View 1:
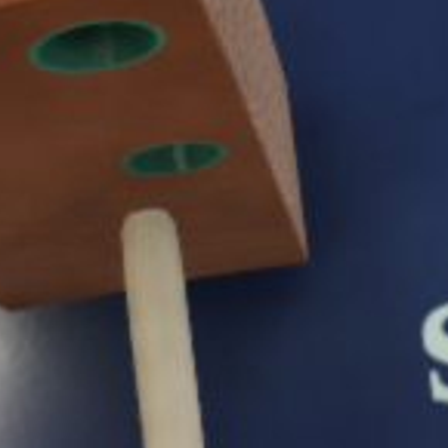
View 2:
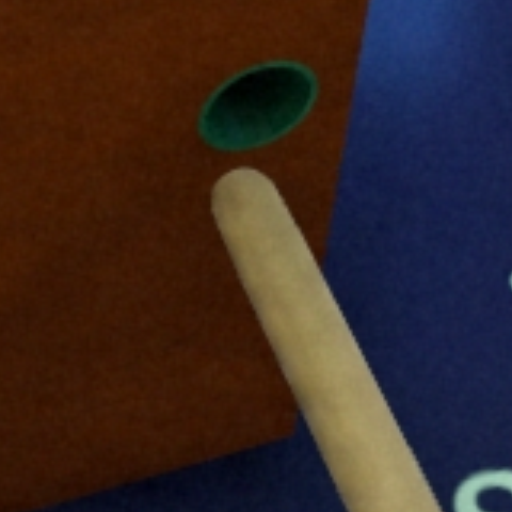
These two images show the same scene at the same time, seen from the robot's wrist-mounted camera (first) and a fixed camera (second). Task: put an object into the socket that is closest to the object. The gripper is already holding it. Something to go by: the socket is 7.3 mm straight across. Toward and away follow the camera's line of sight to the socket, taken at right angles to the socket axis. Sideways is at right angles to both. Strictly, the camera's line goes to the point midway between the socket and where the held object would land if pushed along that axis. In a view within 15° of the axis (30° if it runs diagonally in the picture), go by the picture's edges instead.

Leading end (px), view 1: (147, 215)
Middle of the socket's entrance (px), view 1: (173, 158)
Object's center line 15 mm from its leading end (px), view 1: (165, 378)
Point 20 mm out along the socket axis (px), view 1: (201, 378)
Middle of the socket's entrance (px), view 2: (258, 106)
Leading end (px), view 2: (236, 185)
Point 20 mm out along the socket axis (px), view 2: (380, 348)
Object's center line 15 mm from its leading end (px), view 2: (324, 367)
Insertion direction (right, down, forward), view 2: [-0.30, -0.78, 0.55]
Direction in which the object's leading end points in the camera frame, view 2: [-0.29, -0.77, 0.57]
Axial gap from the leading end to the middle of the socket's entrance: 0.42 cm
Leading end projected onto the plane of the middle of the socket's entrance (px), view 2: (213, 137)
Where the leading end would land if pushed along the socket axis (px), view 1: (141, 171)
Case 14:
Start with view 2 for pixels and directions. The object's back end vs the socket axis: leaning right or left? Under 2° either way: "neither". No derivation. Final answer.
neither
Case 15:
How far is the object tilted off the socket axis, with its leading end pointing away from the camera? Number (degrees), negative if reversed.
1.2
